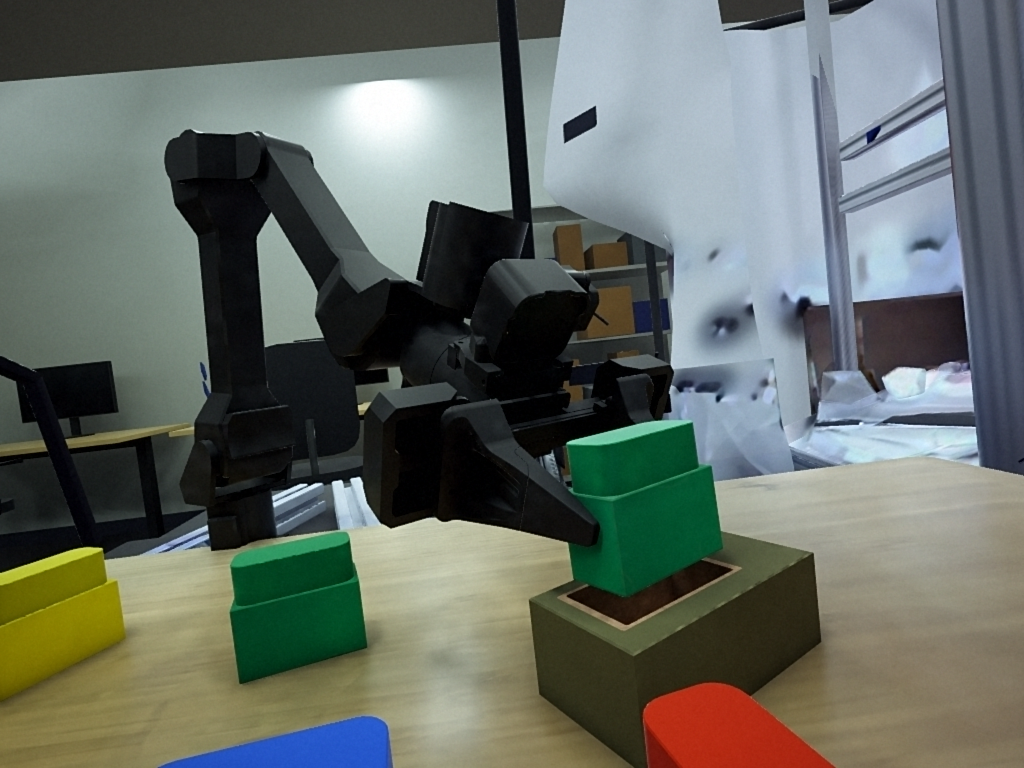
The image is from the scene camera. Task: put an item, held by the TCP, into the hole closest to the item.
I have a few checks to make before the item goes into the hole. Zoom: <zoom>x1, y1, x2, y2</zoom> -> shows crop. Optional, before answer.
<zoom>520, 390, 850, 720</zoom>
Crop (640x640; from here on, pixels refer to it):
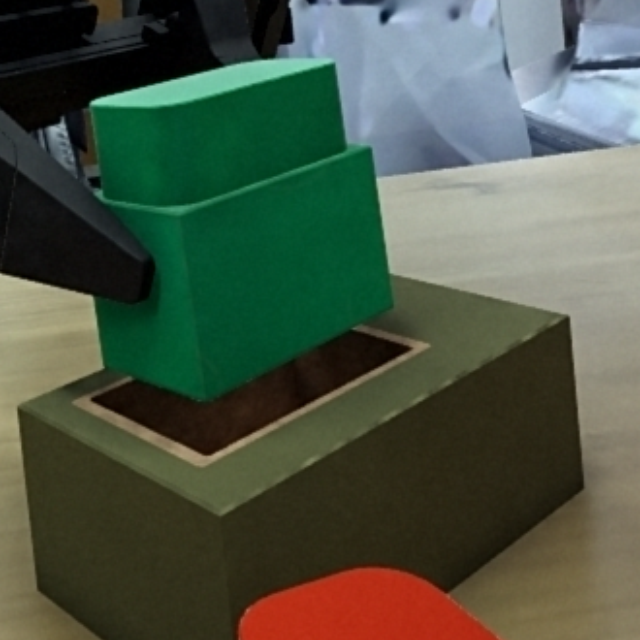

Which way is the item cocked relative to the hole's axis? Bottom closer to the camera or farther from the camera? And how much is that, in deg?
Closer, 1°

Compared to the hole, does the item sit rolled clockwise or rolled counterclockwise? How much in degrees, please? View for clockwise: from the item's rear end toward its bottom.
Counterclockwise, 1°

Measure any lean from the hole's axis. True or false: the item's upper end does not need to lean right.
false

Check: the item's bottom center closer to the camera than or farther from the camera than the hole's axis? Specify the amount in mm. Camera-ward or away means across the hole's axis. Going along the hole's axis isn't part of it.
Closer, 0.8 mm
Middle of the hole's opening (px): (254, 373)
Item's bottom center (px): (251, 336)
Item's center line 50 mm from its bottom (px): (220, 116)
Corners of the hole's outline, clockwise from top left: (87, 399), (289, 310), (415, 348), (207, 457)
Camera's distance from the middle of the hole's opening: 25.7 cm
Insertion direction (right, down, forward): [0.11, 0.99, 0.05]
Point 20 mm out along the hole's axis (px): (245, 286)
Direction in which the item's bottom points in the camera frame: [0.14, 0.99, 0.01]
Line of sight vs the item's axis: 69°
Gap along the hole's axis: 9.0 mm
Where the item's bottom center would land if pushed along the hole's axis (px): (255, 374)
